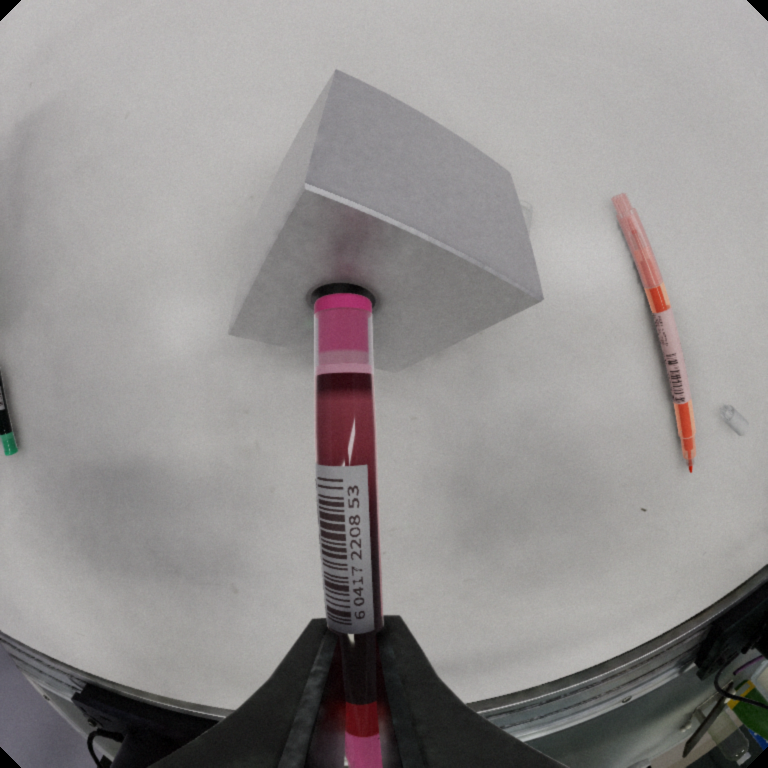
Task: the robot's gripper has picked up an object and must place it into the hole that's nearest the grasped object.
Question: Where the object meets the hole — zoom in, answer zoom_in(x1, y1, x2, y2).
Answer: zoom_in(170, 160, 490, 480)
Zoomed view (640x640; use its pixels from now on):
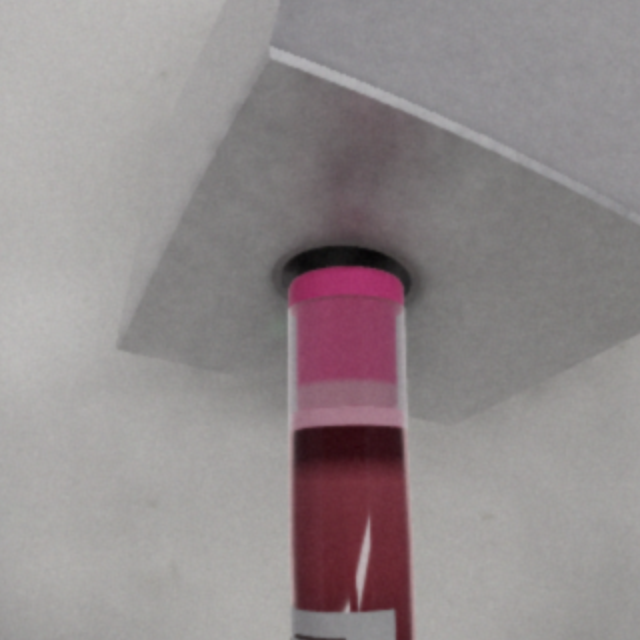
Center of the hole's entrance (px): (345, 282)
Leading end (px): (346, 281)
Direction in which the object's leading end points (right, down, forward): [-0.03, -1.00, 0.07]
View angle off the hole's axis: 59.0°
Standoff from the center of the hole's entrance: 2.6 mm
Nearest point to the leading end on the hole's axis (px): (343, 306)
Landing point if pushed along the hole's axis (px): (347, 256)
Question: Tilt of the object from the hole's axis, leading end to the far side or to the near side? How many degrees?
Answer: Near side, 13.7°
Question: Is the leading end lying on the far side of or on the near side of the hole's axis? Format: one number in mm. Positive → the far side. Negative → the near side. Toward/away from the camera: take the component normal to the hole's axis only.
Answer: -4.4
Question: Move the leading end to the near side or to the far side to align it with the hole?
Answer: Far side
